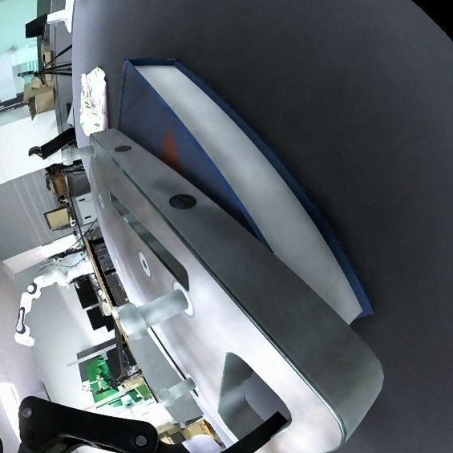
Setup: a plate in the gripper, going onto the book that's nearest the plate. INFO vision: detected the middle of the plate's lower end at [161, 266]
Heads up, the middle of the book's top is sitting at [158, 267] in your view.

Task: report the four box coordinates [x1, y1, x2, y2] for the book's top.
[119, 68, 332, 373]
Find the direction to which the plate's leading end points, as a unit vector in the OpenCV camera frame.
[0.83, -0.35, 0.42]
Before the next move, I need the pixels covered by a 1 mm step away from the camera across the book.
0.3
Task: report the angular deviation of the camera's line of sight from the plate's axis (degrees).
74
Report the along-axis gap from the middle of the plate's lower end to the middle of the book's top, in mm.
3.6
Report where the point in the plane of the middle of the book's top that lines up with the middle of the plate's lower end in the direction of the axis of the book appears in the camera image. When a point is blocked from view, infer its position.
[165, 264]
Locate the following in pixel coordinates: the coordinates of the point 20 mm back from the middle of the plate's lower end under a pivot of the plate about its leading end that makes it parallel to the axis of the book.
[136, 276]
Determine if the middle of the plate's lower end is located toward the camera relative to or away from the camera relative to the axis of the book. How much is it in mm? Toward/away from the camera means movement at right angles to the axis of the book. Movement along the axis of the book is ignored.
Hard to tell from this view: somewhere between 25.0 mm toward and 12.0 mm toward. A closer look or another angle would help.
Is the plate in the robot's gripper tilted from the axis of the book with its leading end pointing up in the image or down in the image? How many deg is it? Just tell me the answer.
0°
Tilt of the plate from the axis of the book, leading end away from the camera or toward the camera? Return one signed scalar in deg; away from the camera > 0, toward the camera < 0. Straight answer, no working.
-1
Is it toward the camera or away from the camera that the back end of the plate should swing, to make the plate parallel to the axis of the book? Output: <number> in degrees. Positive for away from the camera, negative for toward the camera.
-1
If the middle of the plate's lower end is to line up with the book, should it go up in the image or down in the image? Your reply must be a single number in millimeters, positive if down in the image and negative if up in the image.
0.4
